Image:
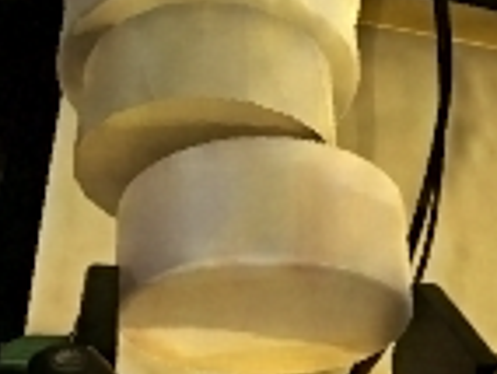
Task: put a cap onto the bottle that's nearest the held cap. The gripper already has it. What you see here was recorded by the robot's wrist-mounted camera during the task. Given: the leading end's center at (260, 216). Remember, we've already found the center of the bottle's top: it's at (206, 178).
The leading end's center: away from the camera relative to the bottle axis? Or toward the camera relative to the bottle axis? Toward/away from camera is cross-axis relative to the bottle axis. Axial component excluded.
Away
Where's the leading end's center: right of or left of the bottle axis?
Right
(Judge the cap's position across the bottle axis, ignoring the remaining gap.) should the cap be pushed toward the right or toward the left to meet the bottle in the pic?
toward the left
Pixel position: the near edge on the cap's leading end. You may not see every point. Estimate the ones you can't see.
(265, 132)
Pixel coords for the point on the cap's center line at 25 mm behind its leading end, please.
(262, 323)
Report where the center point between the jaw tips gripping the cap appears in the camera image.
(259, 307)
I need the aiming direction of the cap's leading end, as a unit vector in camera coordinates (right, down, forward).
[0.03, -0.87, 0.49]
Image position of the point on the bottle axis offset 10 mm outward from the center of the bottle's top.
(204, 220)
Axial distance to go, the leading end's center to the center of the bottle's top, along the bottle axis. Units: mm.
3.3 mm
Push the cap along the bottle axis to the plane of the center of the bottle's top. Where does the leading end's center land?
(260, 202)
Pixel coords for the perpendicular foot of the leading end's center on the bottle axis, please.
(205, 191)
